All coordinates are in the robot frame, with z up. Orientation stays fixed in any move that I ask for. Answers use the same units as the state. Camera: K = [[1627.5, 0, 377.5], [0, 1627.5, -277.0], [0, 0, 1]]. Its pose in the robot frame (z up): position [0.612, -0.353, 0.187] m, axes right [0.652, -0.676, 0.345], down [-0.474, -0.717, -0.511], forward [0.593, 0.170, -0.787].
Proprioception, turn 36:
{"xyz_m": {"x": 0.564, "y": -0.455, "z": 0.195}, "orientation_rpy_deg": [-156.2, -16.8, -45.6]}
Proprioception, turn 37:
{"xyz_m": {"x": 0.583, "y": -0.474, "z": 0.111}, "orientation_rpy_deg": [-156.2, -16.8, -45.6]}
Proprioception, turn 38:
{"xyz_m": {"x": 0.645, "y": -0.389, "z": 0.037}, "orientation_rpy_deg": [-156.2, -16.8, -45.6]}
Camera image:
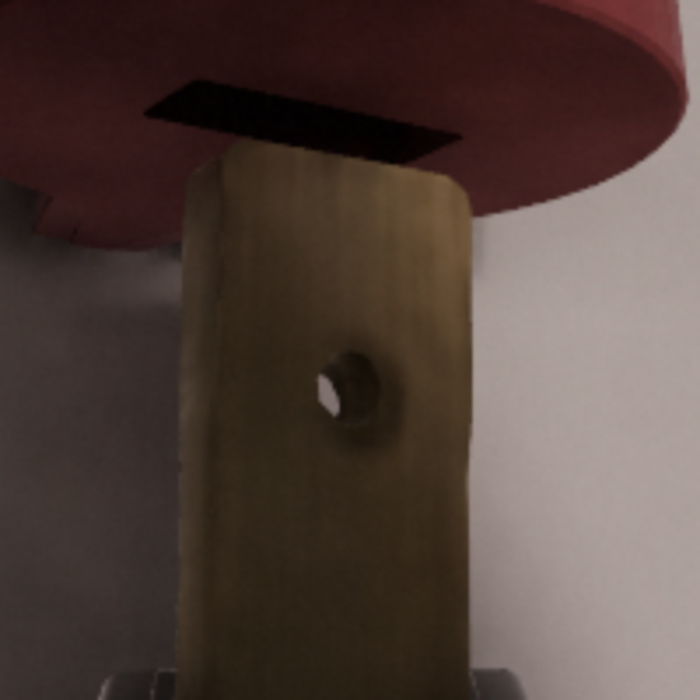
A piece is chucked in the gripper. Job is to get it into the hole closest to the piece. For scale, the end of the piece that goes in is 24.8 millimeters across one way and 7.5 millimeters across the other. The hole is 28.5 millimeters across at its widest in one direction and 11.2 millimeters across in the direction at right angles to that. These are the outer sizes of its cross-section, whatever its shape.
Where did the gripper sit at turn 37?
{"x": 0.583, "y": -0.474, "z": 0.111}
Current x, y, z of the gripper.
{"x": 0.645, "y": -0.389, "z": 0.037}
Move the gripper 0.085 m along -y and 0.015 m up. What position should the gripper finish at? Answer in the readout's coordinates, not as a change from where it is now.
{"x": 0.645, "y": -0.474, "z": 0.052}
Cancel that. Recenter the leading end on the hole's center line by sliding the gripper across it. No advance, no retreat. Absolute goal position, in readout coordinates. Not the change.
{"x": 0.644, "y": -0.388, "z": 0.034}
